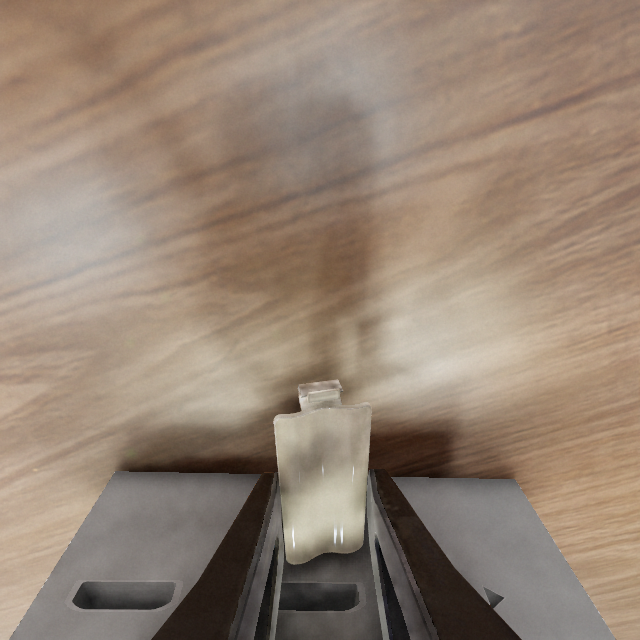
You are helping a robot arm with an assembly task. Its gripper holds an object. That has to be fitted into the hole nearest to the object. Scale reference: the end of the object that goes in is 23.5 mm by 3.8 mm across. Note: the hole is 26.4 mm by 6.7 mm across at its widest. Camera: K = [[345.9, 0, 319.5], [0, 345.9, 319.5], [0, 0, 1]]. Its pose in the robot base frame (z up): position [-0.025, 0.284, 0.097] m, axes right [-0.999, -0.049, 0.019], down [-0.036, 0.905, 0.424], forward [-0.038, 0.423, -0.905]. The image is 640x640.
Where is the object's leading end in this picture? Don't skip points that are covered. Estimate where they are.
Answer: [325, 555]
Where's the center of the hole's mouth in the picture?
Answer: [312, 596]
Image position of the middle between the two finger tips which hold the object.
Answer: [324, 491]
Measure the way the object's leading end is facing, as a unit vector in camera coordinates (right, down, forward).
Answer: [0.01, 0.90, 0.43]
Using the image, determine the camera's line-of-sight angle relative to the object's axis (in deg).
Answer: 31 deg
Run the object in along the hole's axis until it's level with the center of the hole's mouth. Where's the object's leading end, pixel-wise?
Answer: [324, 561]
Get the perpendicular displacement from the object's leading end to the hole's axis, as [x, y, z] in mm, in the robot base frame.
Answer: [3.7, 0.0, 9.5]
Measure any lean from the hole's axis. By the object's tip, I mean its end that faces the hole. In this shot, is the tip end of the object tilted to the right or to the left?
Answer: It's tilted to the right.
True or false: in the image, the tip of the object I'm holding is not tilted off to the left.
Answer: True
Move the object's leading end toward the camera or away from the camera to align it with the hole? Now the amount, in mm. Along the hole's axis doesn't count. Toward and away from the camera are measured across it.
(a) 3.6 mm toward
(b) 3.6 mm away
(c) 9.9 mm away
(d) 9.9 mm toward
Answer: d
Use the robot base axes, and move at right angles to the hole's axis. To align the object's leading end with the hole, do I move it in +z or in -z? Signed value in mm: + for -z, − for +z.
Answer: -9.5
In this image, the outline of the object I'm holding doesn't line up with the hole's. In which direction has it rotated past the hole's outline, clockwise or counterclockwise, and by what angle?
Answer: Counterclockwise, 10°.
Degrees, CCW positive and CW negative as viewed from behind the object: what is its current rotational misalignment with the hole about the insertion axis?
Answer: 10°
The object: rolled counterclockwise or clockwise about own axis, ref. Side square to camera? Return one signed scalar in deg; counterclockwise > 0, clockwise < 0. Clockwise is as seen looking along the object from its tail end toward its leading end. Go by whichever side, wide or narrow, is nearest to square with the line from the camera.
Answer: 12
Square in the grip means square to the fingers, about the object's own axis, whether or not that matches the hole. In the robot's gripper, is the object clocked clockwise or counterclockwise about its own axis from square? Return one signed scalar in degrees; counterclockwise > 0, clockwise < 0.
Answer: 10
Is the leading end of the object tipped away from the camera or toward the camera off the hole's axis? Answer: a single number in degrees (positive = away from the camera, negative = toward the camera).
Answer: 0
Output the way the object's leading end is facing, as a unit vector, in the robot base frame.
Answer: [-0.06, 1.00, 0.00]
